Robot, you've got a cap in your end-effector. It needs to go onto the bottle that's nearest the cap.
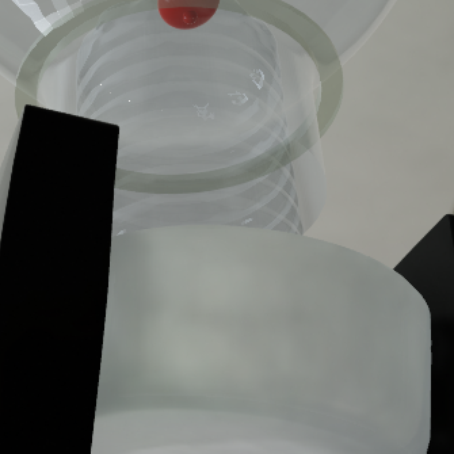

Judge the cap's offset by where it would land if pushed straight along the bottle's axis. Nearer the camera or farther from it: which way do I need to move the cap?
Nearer the camera.
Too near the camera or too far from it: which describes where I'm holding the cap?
Too far from it.
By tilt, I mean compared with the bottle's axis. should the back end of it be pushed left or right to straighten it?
right
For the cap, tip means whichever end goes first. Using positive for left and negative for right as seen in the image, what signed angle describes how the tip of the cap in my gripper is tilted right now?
-8.2°
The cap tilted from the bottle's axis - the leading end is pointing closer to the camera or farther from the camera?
Closer
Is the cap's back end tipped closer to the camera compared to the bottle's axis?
No
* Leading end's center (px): [236, 304]
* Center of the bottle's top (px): [184, 201]
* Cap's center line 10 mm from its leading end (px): [228, 435]
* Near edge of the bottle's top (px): [175, 114]
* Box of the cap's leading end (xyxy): [51, 221, 430, 368]
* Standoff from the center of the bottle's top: 8.0 mm
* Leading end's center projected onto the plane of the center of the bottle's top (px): [228, 215]
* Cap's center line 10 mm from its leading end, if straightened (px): [248, 430]
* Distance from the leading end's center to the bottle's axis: 4.2 mm
